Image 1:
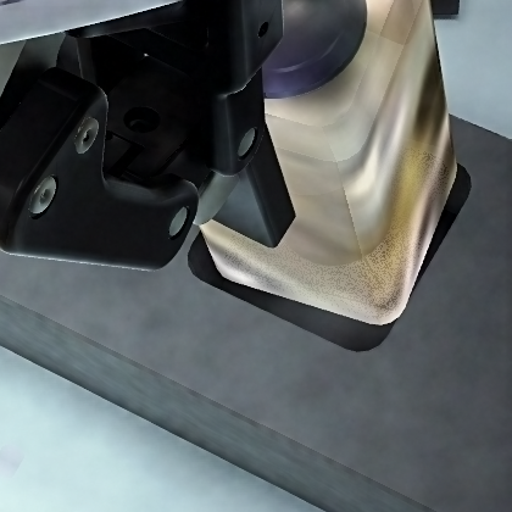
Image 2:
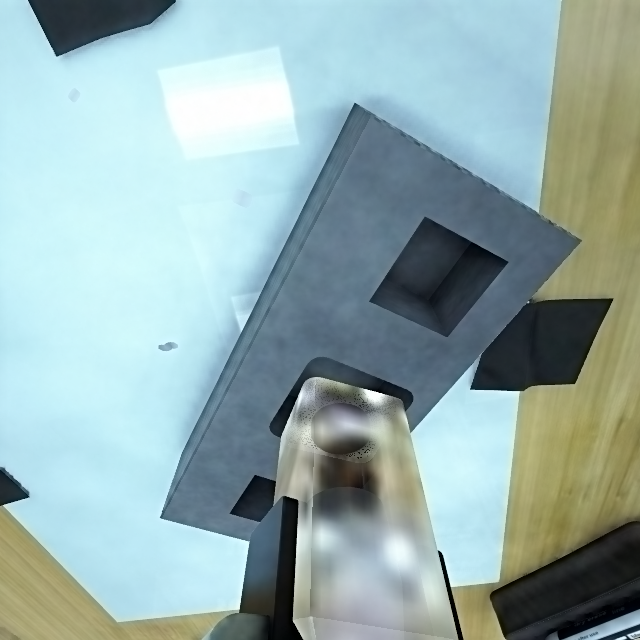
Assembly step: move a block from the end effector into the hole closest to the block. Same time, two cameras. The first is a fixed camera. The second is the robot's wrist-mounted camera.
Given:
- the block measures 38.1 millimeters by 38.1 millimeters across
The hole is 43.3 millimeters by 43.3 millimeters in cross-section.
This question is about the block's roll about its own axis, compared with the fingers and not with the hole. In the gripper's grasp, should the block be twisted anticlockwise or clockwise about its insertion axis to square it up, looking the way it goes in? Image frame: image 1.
Clockwise
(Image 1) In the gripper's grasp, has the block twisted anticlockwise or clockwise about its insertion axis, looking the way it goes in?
Anticlockwise
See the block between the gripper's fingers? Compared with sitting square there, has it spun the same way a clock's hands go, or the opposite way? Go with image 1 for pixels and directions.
It has spun the opposite way to a clock's hands, by 11°.
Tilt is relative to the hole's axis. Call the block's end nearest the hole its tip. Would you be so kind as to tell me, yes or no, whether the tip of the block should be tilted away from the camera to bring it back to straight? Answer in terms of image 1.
No
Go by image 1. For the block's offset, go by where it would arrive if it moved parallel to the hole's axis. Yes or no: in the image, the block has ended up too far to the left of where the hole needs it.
No
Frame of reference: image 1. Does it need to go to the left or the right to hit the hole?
left
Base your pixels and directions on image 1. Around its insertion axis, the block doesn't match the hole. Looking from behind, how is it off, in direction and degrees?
Counter-clockwise by 8°
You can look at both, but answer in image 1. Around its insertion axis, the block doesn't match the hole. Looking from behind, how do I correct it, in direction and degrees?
Clockwise by 8°
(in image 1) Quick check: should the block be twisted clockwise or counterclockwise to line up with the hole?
clockwise
